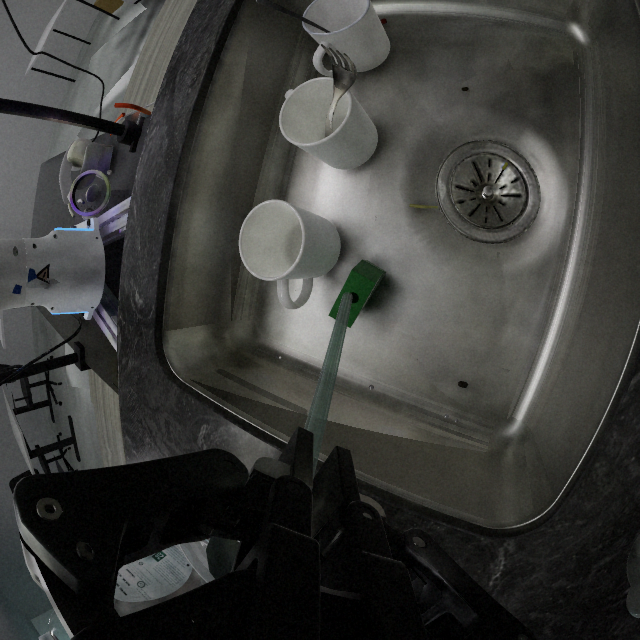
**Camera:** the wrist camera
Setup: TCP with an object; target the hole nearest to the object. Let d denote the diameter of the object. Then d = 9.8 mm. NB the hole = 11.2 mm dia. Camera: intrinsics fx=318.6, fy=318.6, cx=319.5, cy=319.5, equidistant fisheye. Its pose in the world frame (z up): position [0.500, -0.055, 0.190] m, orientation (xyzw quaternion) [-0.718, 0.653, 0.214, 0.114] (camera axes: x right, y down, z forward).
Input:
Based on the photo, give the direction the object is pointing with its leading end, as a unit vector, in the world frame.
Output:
[0.30, 0.30, -0.91]

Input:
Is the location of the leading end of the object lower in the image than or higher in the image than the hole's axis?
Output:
Higher

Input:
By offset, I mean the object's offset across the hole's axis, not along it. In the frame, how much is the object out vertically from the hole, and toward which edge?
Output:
1.8 mm, toward the top edge

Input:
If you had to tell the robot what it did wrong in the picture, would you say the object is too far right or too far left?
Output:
I'd say it's too far left.

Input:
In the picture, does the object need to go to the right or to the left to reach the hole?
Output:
It needs to go to the right.

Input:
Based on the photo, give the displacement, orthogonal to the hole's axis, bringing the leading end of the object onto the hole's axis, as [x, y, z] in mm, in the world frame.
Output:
[-1.9, -4.1, -1.0]

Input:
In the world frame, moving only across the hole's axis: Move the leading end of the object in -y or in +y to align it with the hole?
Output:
-y

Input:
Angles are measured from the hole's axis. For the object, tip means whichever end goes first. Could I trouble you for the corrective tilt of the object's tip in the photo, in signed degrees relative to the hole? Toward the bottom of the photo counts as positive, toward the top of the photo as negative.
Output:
+2°

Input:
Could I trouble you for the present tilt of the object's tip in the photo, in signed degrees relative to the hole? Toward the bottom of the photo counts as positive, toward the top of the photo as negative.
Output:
-2°

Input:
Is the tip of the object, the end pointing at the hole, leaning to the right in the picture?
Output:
No

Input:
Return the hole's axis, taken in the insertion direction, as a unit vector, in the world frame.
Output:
[0.27, 0.11, -0.96]
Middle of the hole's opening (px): [353, 297]
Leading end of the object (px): [347, 297]
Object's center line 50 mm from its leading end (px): [341, 320]
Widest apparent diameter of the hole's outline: 12 px
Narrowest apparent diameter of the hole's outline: 11 px
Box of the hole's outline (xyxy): [347, 292, 358, 303]
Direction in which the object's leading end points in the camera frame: [0.17, -0.44, 0.88]
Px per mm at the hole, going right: 1.0
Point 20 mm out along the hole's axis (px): [347, 305]
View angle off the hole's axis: 25°
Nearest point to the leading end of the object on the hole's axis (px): [351, 299]
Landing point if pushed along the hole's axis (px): [348, 295]
